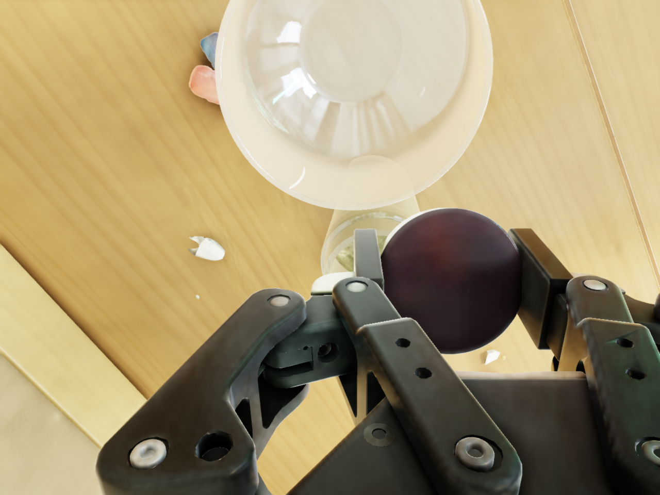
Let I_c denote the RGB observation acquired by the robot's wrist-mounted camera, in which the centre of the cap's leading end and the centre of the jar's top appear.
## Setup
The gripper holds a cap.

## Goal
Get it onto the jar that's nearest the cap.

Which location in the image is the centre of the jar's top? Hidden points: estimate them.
(378, 279)
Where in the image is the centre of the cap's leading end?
(443, 277)
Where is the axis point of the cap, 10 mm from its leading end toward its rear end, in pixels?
(449, 281)
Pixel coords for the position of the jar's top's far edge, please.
(388, 324)
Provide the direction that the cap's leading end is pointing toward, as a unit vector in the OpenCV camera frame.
[0.03, -0.07, 1.00]
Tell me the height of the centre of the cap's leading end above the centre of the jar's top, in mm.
12.1 mm
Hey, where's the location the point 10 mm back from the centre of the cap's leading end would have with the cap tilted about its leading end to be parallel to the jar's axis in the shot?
(448, 293)
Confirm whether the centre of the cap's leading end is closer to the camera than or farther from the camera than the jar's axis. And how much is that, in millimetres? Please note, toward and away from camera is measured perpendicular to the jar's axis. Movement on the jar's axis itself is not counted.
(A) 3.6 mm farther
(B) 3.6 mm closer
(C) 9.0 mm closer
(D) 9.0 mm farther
B
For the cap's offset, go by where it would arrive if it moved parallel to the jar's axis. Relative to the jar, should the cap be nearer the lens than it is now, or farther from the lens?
Farther
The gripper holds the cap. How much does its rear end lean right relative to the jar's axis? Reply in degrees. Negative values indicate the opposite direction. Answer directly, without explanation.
5.4
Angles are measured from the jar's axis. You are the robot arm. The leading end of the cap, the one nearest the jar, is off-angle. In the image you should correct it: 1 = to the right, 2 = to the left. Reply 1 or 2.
1
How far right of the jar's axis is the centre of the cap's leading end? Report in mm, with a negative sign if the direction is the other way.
21.3
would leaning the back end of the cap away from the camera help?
yes
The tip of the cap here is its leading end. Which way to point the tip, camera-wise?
Toward the camera.
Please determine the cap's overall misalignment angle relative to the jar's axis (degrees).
22.0°
